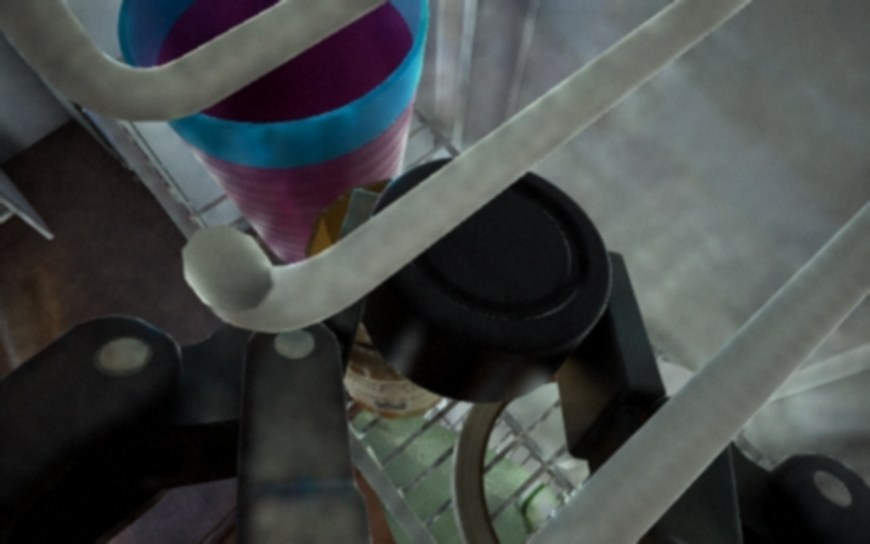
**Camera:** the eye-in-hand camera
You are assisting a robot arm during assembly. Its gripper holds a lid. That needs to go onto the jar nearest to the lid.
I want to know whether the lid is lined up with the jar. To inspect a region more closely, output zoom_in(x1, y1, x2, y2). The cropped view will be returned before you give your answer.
zoom_in(240, 64, 720, 544)
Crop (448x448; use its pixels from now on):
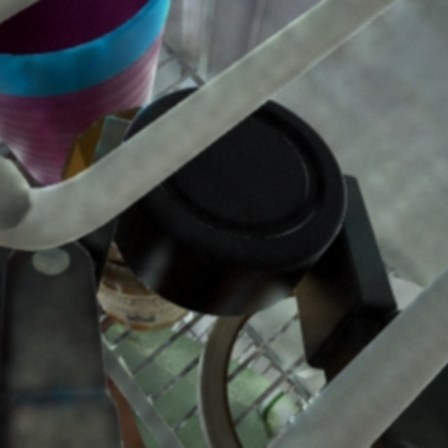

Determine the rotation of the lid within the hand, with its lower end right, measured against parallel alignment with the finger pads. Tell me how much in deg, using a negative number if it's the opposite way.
2

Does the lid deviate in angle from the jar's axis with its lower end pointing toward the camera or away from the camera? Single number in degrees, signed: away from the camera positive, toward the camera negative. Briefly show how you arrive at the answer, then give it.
Lower end at x=212, y=221
10 mm back along its center line: x=225, y=193
If it were straight, that would be at x=217, y=203
The difference has a component of 10.8 px away from the camera
At about 4.63 px/mm, that's 10.8 / 4.63 = 2.3 mm
Its upper end leans asin(2.3 / 10) = 13° that way, so its lower end points toward the camera
So: -13

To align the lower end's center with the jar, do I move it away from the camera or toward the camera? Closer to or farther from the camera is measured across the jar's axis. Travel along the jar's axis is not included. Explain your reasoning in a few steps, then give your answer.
Lower end at x=212, y=221, jar at x=138, y=172
Gap along the axis ≈ 10.2 mm
Pushed straight on, it lands at x=208, y=237
Its miss has a component of 60.9 px toward the camera
Scale that way ≈ 3.88 px/mm
Offset = 60.9 / 3.88 = 15.7 mm
So: away

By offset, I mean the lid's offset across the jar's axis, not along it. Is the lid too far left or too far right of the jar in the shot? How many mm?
Right, 17.5 mm

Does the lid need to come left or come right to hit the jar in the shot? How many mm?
Left, 17.5 mm
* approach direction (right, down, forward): [-0.04, 0.41, 0.91]
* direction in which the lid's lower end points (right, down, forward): [-0.21, 0.59, 0.78]
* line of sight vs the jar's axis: 26 degrees
